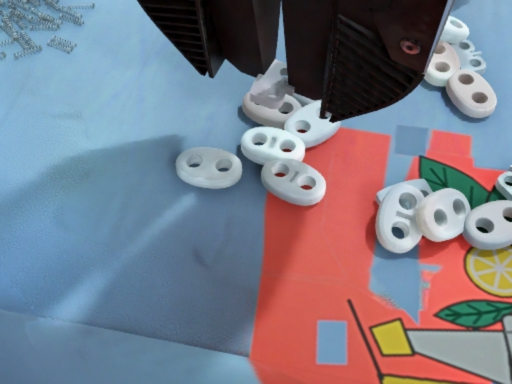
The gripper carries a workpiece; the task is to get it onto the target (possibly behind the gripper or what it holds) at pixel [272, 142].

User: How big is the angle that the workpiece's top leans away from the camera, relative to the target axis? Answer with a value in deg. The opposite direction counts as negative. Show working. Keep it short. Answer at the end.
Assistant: Leading end at (275, 88)
10 mm back along its center line: (278, 64)
If it were straight, that would be at (275, 64)
The difference has a component of 0.1 px further from the camera
At about 2.25 px/mm, that's 0.1 / 2.25 = 0.0 mm
Its top leans asin(0.0 / 10) = 0° that way
=> 0
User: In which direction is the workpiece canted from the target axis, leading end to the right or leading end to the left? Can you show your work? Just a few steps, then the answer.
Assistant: Leading end at (275, 88)
10 mm back along its center line: (278, 64)
If it were straight, that would be at (275, 64)
The difference has a component of 2.7 px to the right
At about 3.3 px/mm, that's 2.7 / 3.3 = 0.8 mm
Its top leans asin(0.8 / 10) = 5° that way, so its leading end points to the left
=> Left
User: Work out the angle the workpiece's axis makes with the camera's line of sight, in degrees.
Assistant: 46
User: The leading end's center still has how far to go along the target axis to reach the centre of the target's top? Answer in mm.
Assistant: 25.6 mm
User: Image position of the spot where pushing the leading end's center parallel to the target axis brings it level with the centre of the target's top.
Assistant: (274, 142)
